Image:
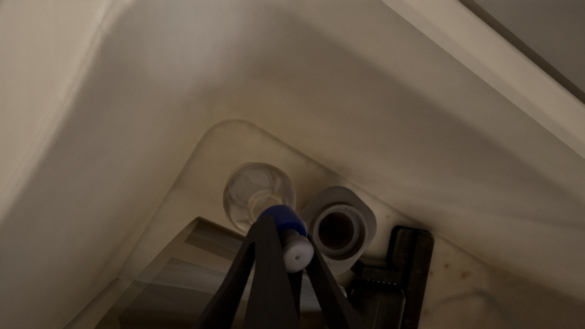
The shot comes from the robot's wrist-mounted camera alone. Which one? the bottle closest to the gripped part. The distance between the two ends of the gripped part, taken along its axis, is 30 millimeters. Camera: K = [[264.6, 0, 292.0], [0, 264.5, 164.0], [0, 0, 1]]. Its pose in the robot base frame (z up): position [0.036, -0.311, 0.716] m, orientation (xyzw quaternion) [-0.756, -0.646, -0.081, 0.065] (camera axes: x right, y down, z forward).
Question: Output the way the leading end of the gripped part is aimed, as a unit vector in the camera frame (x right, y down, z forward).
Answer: [-0.37, -0.31, 0.87]
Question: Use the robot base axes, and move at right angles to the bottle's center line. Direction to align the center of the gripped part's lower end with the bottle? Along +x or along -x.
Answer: -x
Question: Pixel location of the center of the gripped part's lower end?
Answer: x=277, y=225
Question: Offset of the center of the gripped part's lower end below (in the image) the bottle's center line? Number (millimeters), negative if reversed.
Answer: 7
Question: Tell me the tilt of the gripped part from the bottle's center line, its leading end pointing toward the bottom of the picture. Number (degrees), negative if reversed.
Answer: -18
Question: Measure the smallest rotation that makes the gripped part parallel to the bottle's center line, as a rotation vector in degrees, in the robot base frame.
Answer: [8, -19, 0]
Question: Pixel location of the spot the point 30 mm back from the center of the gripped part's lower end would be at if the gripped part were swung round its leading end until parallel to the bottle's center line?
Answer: x=286, y=240
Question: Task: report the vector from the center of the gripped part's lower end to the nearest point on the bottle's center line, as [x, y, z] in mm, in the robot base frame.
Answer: [-7.3, -3.2, 0.0]
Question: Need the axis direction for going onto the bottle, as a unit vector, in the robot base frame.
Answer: [0.00, 0.00, -1.00]
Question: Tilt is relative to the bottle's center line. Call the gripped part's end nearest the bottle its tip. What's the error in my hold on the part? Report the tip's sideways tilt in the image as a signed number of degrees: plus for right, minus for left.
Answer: -11°
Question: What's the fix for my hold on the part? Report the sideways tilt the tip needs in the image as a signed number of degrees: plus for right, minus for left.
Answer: 11°
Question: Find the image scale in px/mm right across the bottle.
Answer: 1.7
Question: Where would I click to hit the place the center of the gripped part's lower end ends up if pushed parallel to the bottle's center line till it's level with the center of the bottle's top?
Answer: x=275, y=222
